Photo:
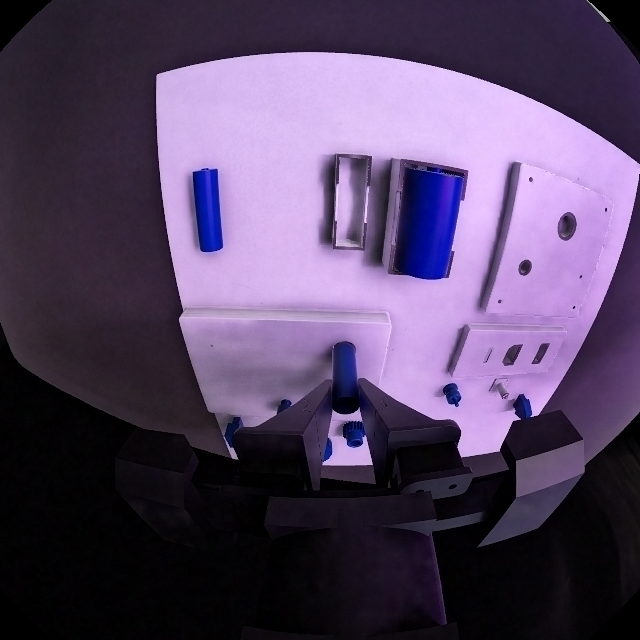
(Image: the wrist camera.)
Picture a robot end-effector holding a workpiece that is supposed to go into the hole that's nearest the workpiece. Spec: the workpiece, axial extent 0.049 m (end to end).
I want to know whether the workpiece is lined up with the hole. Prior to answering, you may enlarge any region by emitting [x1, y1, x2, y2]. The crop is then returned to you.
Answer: [280, 320, 390, 430]
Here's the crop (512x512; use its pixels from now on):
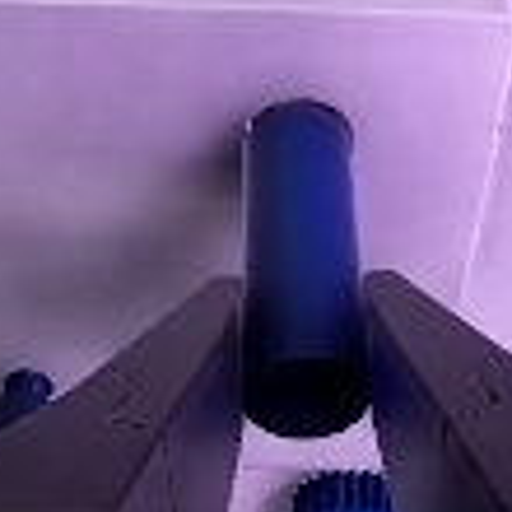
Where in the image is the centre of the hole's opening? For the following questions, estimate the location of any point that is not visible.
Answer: (298, 144)
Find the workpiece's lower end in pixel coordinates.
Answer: (296, 144)
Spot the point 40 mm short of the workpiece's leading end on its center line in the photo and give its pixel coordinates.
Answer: (305, 347)
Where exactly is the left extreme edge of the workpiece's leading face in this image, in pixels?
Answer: (243, 148)
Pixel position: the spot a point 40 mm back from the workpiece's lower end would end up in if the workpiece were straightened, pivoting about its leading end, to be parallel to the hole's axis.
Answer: (312, 346)
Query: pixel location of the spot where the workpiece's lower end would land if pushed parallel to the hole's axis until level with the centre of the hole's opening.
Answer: (295, 128)
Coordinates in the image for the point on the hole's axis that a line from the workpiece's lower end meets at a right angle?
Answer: (299, 160)
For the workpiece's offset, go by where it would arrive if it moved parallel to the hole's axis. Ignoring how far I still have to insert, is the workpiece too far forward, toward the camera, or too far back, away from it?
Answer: It's too far forward.
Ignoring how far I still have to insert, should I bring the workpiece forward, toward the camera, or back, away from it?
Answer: I should bring it back.
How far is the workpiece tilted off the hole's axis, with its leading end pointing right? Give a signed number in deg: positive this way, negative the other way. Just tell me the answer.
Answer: 1
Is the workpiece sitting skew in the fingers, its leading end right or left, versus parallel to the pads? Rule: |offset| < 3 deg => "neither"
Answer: neither
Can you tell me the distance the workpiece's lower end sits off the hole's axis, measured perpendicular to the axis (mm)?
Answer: 3.0 mm
